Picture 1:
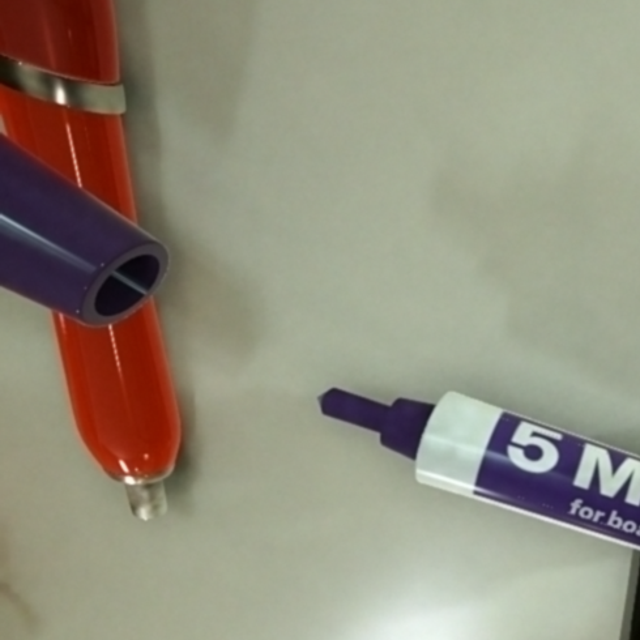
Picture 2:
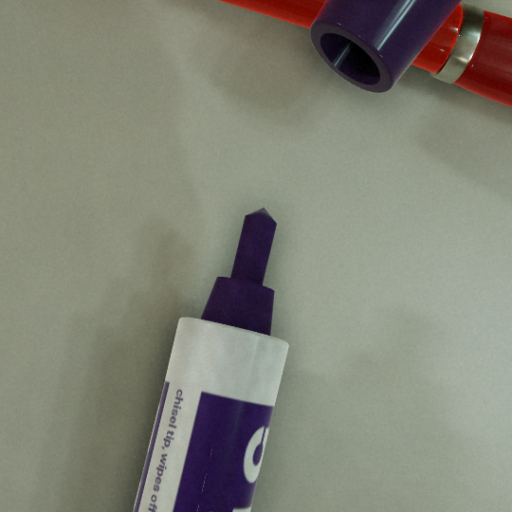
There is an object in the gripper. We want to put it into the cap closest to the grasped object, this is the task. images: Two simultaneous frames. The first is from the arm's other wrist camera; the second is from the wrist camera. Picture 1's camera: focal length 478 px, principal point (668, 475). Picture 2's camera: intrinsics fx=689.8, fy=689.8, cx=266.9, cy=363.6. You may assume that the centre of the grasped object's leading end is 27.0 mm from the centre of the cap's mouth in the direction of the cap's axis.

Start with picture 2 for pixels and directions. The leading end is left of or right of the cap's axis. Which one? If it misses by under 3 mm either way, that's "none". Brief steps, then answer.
Leading end at (263, 207), cap at (350, 59)
Gap along the axis ≈ 27.0 mm
Pushed straight in, it lands at (365, 60)
Its miss has a component of 12.9 px right
Scale that way ≈ 6.6 px/mm
Offset = 12.9 / 6.6 = 2.0 mm
Final answer: none
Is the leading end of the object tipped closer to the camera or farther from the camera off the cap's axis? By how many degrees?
Farther, 4 degrees
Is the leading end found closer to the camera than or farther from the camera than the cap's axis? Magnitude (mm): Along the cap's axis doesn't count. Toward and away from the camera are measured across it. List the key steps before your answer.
Picture 2: leading end at (263, 207), cap at (350, 59)
Picture 1: leading end at (316, 397), cap at (128, 285)
Let g be the gap along the axis, d the offset away from picture 2's camera, and s the offset to the right in picture 2
s ≈ 2.0 mm
In picture 2 it looks 23.6 mm out along the axis: 0.92 g + 0.39 d = 23.6
In picture 1 it looks 0.7 mm across the axis (down is positive): -0.68 d - 0.73 s = 0.7
Solving: g = 27.0 mm, d = -3.2 mm
Final answer: Closer, 3.2 mm
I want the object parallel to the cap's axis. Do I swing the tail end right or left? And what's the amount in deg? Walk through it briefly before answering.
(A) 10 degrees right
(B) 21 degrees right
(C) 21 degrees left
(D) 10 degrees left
Leading end at (263, 207)
30 mm back along its center line: (218, 400)
If it were straight, that would be at (151, 370)
The difference has a component of 71.2 px right
At about 6.64 px/mm, that's 71.2 / 6.64 = 10.7 mm
Its tail end leans asin(10.7 / 30) = 21° that way, so its leading end points left
Final answer: C
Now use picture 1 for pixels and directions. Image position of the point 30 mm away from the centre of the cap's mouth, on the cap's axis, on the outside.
(339, 405)
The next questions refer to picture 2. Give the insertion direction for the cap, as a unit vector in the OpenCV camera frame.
[0.57, -0.82, 0.00]
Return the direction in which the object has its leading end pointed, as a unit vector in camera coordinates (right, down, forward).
[0.23, -0.97, 0.01]
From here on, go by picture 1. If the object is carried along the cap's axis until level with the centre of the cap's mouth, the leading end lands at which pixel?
(113, 282)
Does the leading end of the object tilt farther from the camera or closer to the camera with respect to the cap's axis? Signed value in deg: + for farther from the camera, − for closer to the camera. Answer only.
17
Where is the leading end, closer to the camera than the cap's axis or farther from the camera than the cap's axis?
Closer
